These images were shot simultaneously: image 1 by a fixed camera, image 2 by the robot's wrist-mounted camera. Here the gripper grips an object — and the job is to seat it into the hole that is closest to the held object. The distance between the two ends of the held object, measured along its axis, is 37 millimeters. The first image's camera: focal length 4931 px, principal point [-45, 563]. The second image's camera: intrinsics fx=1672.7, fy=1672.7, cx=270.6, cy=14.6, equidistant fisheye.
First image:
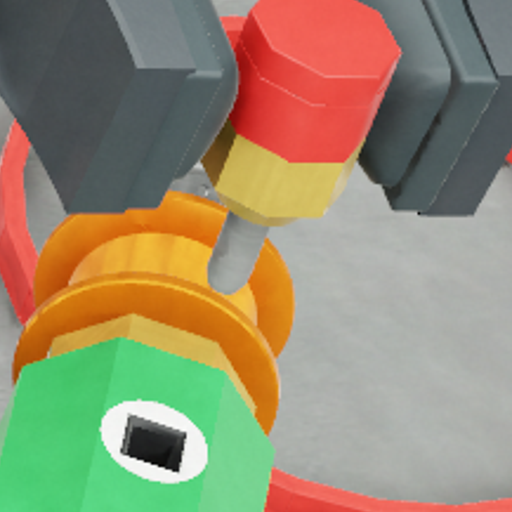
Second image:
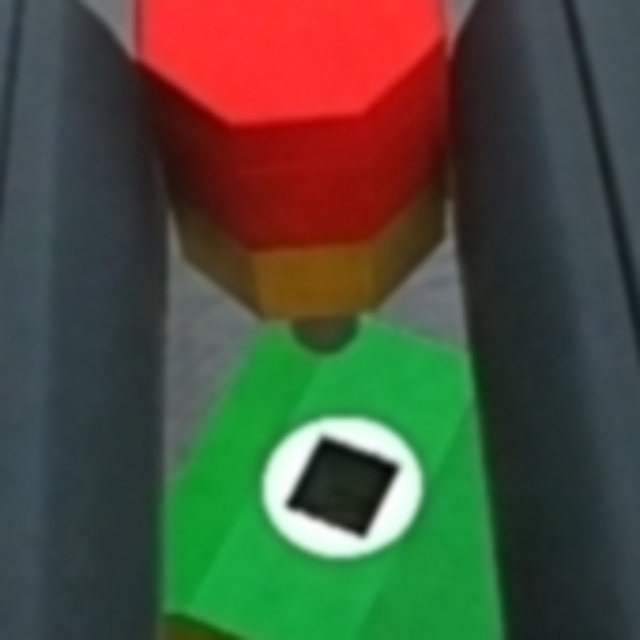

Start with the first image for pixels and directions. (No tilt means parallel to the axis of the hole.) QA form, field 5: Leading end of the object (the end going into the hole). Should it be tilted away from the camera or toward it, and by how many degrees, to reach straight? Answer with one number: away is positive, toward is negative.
4°

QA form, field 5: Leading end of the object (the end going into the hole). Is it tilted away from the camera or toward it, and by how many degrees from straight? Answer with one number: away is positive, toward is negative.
-4°

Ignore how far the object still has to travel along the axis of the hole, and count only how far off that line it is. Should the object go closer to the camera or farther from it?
Closer

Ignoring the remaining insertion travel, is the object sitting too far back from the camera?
Yes.

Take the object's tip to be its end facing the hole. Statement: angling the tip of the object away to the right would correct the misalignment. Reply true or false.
false
